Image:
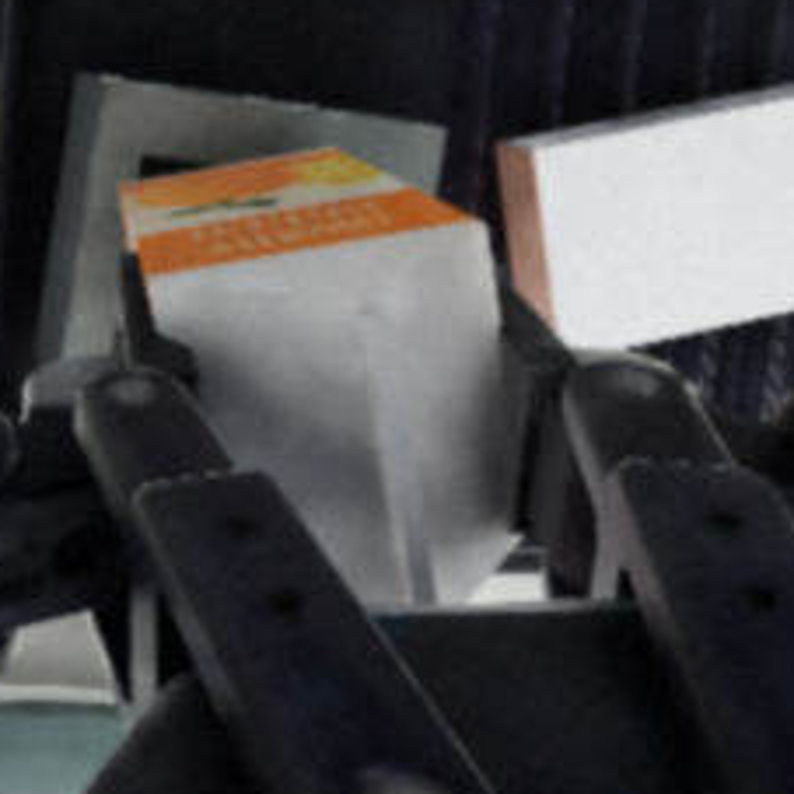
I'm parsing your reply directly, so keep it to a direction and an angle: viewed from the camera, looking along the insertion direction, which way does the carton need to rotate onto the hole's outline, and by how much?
clockwise 19°
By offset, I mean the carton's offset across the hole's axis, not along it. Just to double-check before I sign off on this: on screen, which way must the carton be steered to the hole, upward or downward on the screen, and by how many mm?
Downward, 2 mm
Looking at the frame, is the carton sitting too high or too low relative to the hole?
Too high
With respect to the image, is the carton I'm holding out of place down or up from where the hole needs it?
up
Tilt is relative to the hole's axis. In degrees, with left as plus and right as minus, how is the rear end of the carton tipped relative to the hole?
+8°
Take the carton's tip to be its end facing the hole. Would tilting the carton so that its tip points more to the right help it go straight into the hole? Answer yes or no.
no
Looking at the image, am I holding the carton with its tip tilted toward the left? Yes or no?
No
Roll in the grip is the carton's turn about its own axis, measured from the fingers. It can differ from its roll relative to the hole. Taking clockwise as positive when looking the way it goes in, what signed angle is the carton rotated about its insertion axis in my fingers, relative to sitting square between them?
-9°
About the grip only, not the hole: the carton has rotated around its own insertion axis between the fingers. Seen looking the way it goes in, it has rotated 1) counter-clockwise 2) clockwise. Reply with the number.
1
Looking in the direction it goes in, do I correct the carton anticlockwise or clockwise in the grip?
clockwise
